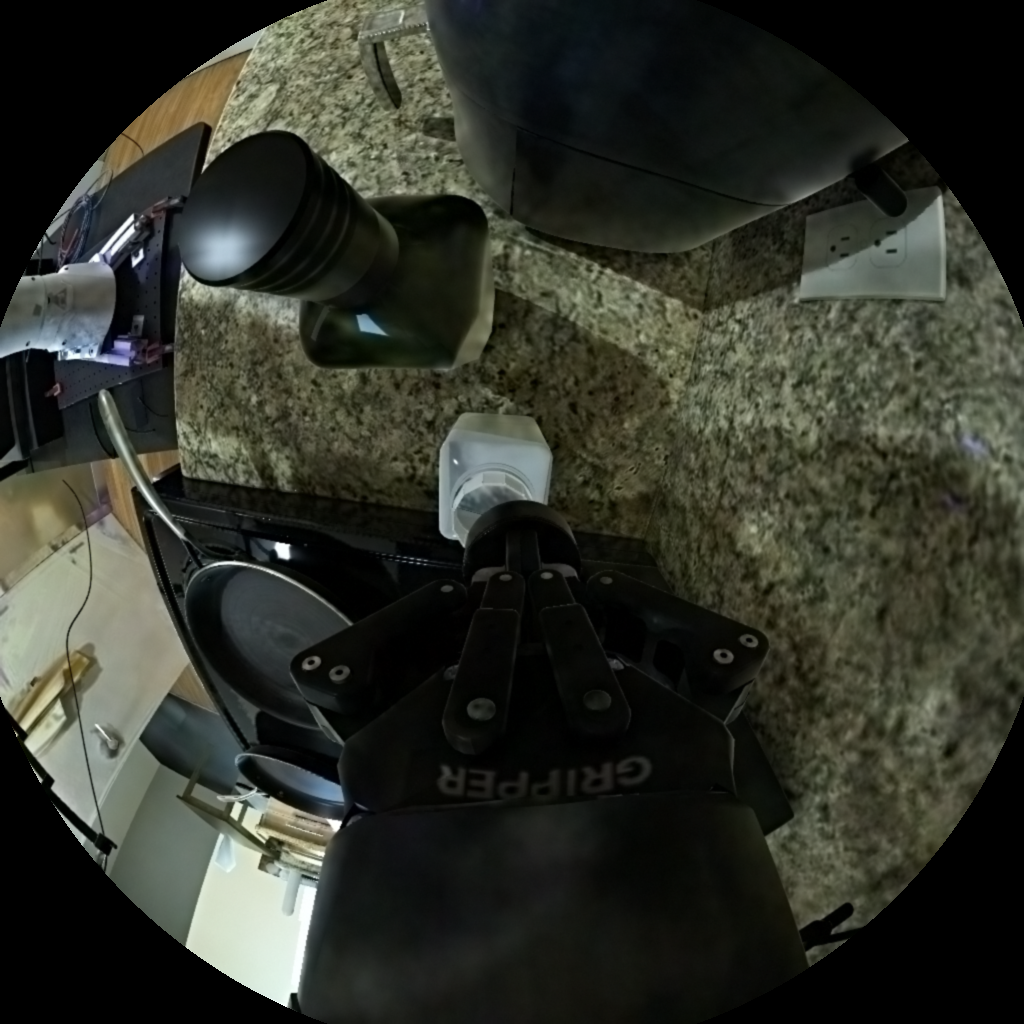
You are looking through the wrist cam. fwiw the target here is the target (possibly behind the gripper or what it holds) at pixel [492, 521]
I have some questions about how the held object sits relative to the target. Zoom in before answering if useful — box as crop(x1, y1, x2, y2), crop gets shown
crop(420, 420, 630, 630)
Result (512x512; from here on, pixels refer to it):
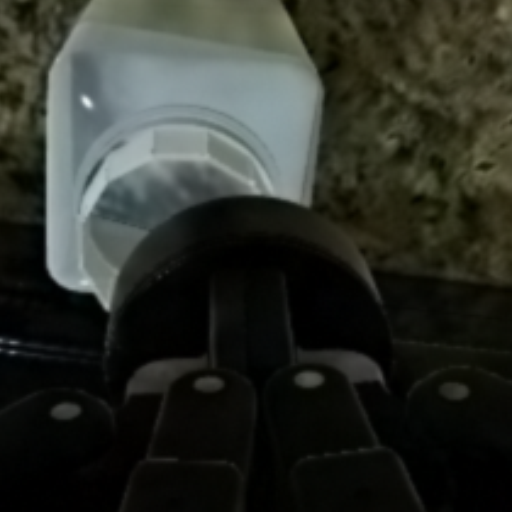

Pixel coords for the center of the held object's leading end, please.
x=243, y=316

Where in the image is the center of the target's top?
x=177, y=248

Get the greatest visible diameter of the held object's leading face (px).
264 px

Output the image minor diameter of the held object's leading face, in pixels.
227 px

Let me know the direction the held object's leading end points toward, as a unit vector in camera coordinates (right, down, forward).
[-0.05, -0.42, 0.91]

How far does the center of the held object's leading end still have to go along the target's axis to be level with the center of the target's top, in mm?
33 mm

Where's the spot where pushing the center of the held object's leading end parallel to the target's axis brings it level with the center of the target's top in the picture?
x=236, y=247

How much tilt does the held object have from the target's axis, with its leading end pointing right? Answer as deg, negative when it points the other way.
-1

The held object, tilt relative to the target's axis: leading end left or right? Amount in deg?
Left, 1°
